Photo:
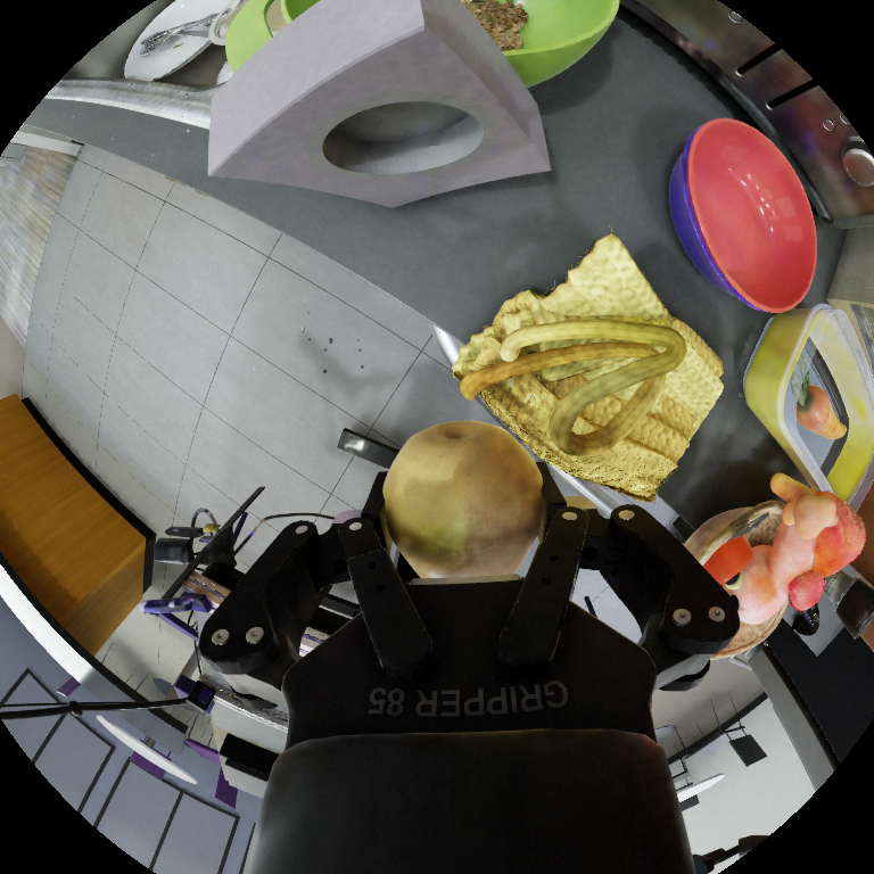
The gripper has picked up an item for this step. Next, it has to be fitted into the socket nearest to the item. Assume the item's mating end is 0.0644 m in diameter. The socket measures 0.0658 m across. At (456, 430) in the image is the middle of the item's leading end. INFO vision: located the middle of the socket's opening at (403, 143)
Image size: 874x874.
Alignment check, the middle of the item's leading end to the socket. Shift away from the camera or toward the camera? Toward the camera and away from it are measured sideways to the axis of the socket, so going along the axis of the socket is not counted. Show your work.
Leading end at (456, 430), socket at (403, 143)
Gap along the axis ≈ 119.5 mm
Pushed straight in, it lands at (420, 126)
Its miss has a component of 15.2 px toward the camera
Scale that way ≈ 1.13 px/mm
Offset = 15.2 / 1.13 = 13.5 mm
Answer: away
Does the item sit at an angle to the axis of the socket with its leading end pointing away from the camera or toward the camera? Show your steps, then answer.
Leading end at (456, 430)
50 mm back along its center line: (466, 536)
If it were straight, that would be at (466, 538)
The difference has a component of 1.8 px away from the camera
At about 1.3 px/mm, that's 1.8 / 1.3 = 1.4 mm
Its tail end leans asin(1.4 / 50) = 2° that way, so its leading end points toward the camera
Answer: toward
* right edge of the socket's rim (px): (484, 137)
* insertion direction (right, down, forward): [-0.11, -0.94, -0.33]
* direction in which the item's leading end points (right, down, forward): [-0.11, -0.93, -0.35]
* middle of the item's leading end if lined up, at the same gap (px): (436, 422)
